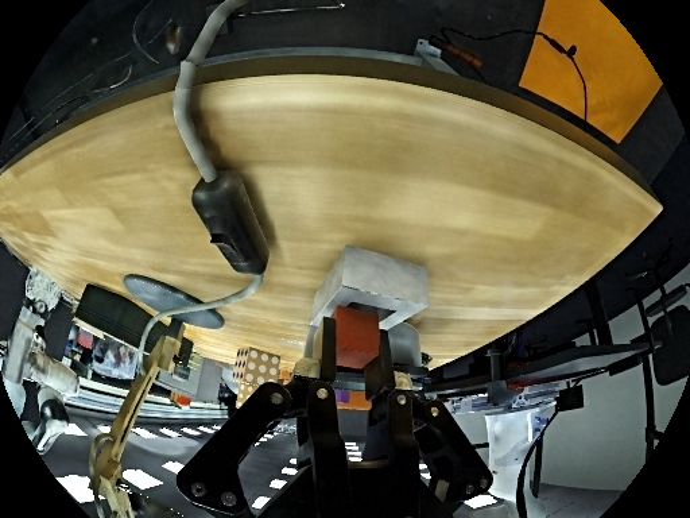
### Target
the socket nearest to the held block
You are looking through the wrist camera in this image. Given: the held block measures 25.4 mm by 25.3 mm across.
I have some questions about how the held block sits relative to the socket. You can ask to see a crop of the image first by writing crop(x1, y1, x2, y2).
crop(270, 250, 440, 420)
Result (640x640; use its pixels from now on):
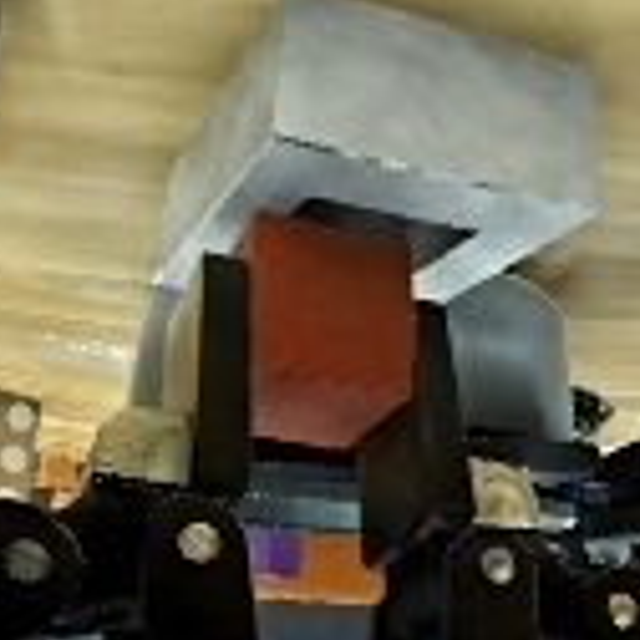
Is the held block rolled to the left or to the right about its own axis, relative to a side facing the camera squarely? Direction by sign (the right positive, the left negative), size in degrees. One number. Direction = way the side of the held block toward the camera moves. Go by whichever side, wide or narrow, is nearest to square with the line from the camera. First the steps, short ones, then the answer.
Across its leading end, its midline runs from (230, 248) to (378, 281)
Square to the camera, that would run from (227, 262) to (385, 268)
So it's rolled about 21° to the right
So: +21
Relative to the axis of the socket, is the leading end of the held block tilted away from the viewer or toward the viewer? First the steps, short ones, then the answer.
If it were straight, the held block would be seen about 71° from end-on
It's seen about 59° from end-on
Its tail end leans 71 - 59 = 12° toward the viewer, so its leading end points away from the viewer
So: Away
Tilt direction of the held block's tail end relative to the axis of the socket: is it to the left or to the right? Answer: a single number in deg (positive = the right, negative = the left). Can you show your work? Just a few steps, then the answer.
Leading end at (306, 265)
20 mm back along its center line: (301, 379)
If it were straight, that would be at (295, 387)
The difference has a component of 6.3 px to the right
At about 6.69 px/mm, that's 6.3 / 6.69 = 0.9 mm
Its tail end leans asin(0.9 / 20) = 3° that way, so its leading end points to the left
So: +3
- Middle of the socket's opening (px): (360, 244)
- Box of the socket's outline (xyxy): [250, 195, 481, 282]
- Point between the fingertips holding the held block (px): (306, 316)
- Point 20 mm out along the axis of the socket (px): (352, 364)
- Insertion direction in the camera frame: [0.09, -0.83, 0.55]
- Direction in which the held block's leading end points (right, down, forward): [0.05, -0.71, 0.70]
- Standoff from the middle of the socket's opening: 4.4 mm
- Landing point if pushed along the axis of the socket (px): (308, 240)
